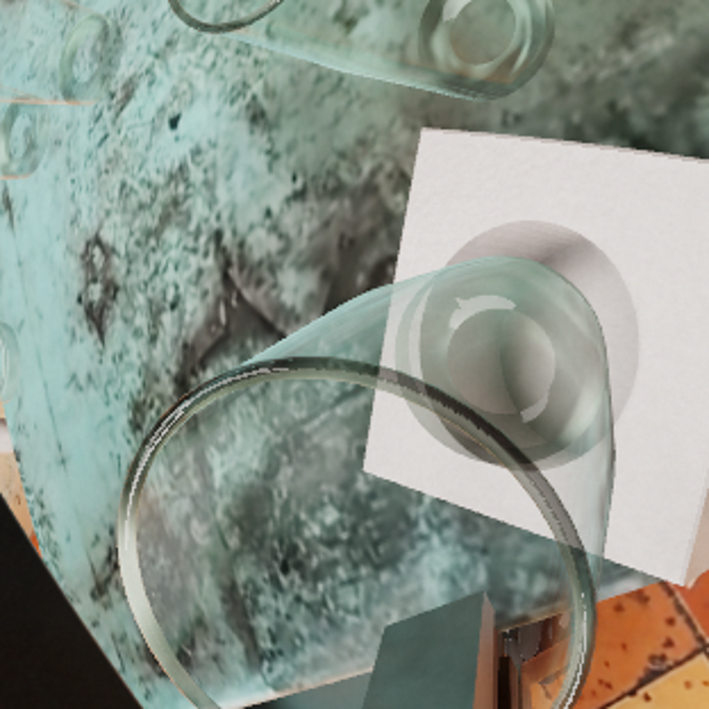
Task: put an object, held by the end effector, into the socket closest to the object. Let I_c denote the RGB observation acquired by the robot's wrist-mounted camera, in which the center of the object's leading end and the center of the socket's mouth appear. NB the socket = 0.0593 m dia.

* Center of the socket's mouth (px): (521, 345)
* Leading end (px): (505, 354)
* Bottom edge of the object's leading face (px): (507, 449)
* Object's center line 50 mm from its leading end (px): (451, 433)
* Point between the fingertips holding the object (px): (458, 657)
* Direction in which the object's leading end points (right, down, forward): [0.22, -0.42, 0.88]
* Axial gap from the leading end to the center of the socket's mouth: 10.7 mm
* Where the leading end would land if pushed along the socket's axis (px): (529, 355)
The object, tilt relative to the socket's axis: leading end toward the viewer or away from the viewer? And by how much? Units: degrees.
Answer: Away, 20°
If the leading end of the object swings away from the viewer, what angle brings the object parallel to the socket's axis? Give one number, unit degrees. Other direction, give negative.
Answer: -20
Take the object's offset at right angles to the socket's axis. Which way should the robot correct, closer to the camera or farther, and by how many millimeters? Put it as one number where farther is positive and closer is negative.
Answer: +2.0 mm
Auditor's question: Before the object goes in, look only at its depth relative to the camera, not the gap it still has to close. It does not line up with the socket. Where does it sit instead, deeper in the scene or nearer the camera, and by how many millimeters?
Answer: Nearer the camera, 2.0 mm
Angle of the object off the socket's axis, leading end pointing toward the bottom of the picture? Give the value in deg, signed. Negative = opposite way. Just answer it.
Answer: -16
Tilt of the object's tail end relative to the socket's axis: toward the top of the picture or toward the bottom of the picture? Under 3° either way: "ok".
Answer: Down
